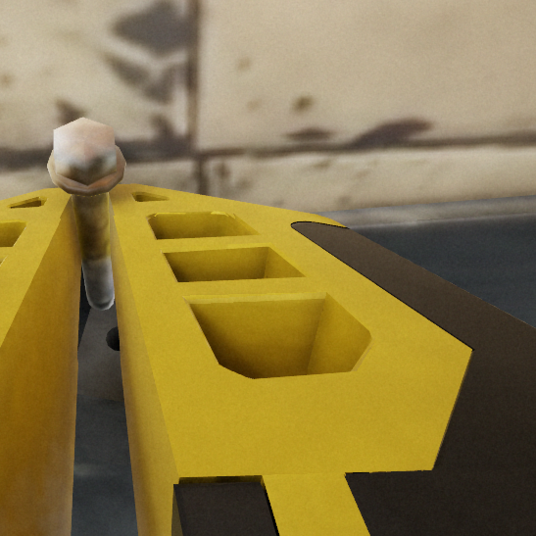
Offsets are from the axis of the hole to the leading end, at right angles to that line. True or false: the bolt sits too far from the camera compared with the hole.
True
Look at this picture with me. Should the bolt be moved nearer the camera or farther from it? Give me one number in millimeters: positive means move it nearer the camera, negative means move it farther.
+3 mm
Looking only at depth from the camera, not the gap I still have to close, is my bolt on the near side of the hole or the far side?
It's on the far side.
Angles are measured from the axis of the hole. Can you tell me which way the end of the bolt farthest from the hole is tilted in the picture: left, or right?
Right
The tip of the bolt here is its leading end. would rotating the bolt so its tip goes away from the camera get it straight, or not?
no
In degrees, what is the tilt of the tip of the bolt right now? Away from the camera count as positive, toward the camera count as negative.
+16°
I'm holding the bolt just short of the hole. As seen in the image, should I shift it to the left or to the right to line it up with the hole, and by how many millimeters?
To the right, 2 mm
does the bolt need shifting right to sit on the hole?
yes
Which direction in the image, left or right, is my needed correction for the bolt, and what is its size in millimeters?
Right, 2 mm
